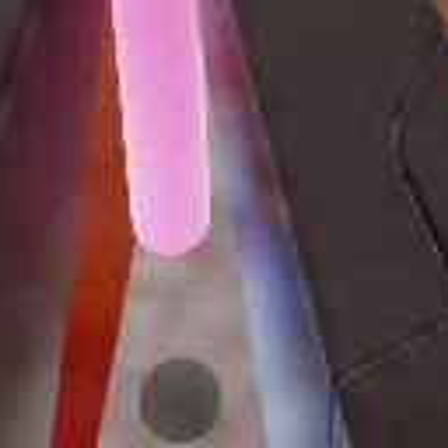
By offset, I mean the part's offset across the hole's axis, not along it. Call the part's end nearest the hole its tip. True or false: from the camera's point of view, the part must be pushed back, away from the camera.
False
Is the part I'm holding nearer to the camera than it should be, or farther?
It's farther than it should be.
